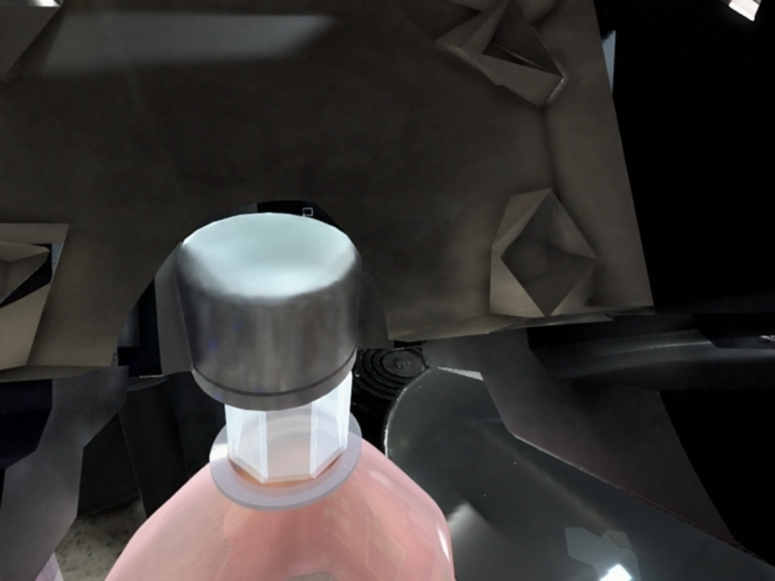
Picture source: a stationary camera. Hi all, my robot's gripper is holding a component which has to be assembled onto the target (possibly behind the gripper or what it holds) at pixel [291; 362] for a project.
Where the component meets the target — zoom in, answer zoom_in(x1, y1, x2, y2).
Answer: zoom_in(110, 190, 380, 460)
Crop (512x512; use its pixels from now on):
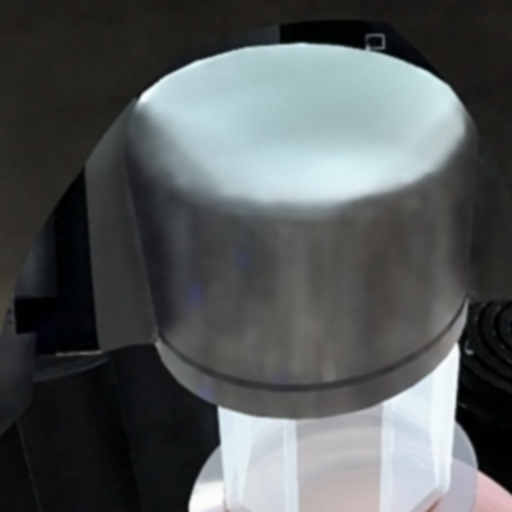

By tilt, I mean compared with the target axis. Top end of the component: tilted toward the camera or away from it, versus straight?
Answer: Toward

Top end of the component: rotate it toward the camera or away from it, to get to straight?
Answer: Away

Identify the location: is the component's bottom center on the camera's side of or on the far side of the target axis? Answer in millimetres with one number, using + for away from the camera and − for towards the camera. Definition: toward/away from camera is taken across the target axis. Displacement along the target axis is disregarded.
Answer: -0.5

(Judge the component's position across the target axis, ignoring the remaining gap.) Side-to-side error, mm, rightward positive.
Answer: -2.4 mm
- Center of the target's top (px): (343, 327)
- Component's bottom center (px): (319, 301)
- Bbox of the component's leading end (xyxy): [156, 211, 466, 424]
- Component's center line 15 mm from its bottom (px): (314, 187)
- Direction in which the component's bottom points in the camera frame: [-0.13, 0.81, 0.57]
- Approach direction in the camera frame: [-0.10, 0.91, 0.41]
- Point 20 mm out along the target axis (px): (343, 160)
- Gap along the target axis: 3.9 mm
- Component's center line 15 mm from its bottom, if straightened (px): (317, 172)
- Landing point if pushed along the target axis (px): (320, 331)
